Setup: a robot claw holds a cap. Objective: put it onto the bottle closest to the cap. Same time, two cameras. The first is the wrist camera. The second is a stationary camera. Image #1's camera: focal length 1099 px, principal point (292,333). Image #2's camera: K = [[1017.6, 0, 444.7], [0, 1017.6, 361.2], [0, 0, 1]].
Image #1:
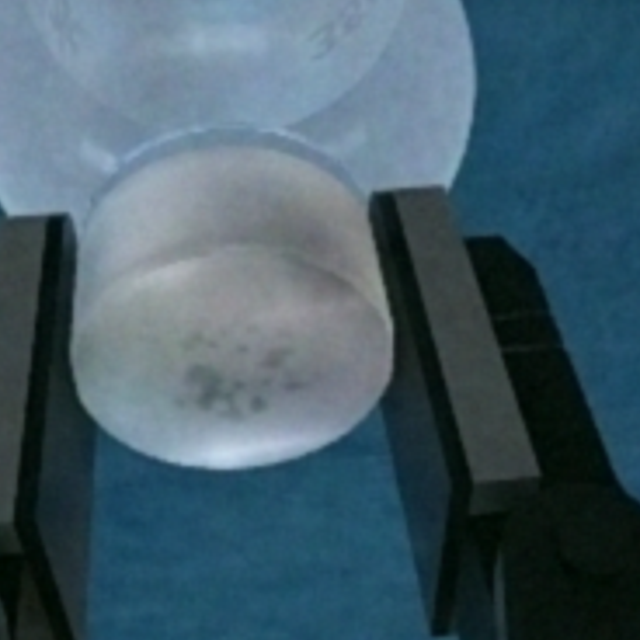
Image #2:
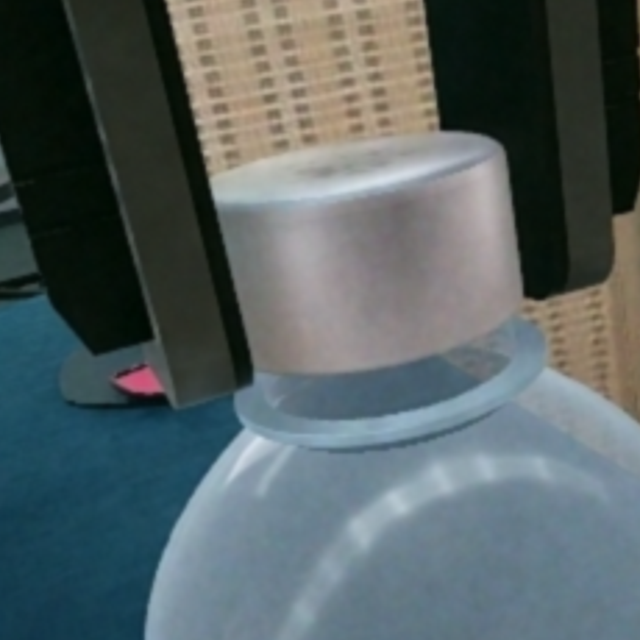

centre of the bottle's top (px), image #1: (230,250)
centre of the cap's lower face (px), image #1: (227,265)
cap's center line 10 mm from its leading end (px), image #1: (232,336)
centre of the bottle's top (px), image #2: (389,362)
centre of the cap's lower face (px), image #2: (371,315)
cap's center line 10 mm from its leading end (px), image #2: (353,216)
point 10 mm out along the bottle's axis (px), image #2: (370,265)
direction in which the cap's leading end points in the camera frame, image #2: [0.15, 0.92, 0.36]
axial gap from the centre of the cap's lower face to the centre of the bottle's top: 4.6 mm
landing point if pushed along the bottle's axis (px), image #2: (380,357)
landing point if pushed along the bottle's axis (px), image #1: (226,235)

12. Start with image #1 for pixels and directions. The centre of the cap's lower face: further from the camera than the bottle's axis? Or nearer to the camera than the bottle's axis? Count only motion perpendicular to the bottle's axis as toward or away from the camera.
nearer

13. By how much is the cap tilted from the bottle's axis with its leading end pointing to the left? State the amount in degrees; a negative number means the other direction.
+1

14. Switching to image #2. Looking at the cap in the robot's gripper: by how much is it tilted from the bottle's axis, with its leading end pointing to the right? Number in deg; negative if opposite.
-1
